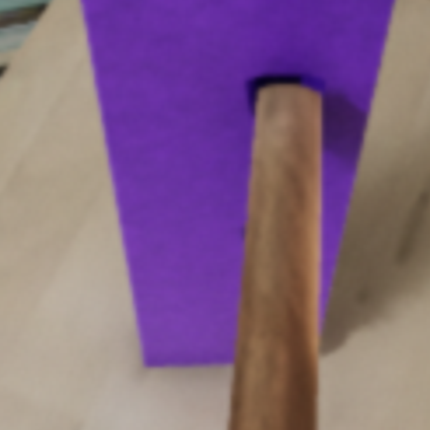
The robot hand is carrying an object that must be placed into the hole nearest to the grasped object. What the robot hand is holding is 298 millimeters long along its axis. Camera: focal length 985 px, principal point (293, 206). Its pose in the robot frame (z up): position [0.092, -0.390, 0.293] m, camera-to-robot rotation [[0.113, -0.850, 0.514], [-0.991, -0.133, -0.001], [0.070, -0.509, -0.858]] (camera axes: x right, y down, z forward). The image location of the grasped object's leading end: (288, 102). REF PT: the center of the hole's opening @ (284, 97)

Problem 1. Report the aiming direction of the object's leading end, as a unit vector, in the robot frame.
[1.00, 0.08, 0.00]
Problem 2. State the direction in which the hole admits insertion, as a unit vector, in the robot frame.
[0.99, 0.17, 0.00]
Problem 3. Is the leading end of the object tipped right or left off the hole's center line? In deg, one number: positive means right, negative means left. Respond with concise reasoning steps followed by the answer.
Leading end at (288, 102)
50 mm back along its center line: (277, 324)
If it were straight, that would be at (303, 324)
The difference has a component of 25.7 px left
At about 5.51 px/mm, that's 25.7 / 5.51 = 4.7 mm
Its back end leans asin(4.7 / 50) = 5° that way, so its leading end points right
Answer: 5
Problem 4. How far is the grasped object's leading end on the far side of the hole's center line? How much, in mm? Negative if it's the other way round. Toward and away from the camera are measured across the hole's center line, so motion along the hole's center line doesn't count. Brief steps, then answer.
Leading end at (288, 102), hole at (284, 97)
Gap along the axis ≈ 3.1 mm
Pushed straight in, it lands at (287, 90)
Its miss has a component of 7.1 px towards the camera
Scale that way ≈ 2.88 px/mm
Offset = 7.1 / 2.88 = 2.5 mm
Answer: -2.5
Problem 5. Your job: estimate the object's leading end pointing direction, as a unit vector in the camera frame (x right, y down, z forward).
[0.04, -0.86, 0.51]
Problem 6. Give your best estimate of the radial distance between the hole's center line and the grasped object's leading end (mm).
2.6 mm
